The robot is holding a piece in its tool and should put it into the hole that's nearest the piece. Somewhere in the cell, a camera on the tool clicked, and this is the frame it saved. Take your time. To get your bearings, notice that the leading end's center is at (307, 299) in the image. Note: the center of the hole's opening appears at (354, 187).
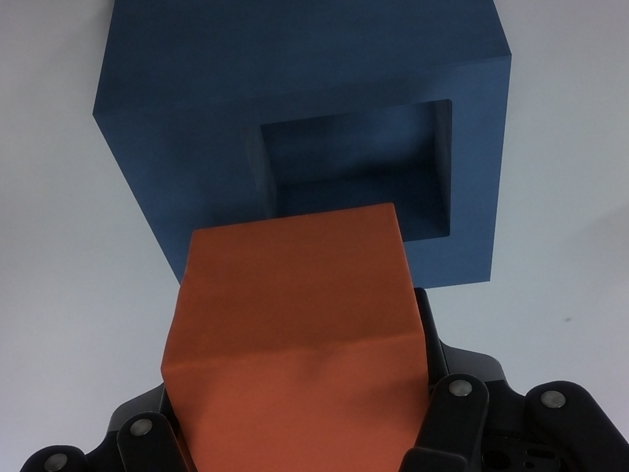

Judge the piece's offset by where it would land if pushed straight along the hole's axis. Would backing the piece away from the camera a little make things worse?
Yes

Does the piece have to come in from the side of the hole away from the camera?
Yes

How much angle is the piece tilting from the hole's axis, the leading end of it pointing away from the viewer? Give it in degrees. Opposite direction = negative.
20

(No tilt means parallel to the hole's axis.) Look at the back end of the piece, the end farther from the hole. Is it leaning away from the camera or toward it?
Toward it

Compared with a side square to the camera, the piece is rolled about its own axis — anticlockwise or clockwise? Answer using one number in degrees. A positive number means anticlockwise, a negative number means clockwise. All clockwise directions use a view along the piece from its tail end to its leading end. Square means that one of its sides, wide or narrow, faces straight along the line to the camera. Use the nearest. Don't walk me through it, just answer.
7
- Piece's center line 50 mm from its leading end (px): (311, 416)
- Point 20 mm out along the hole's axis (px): (360, 237)
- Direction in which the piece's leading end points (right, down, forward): [-0.03, -0.53, 0.85]
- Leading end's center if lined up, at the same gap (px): (362, 256)
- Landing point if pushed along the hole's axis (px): (304, 232)
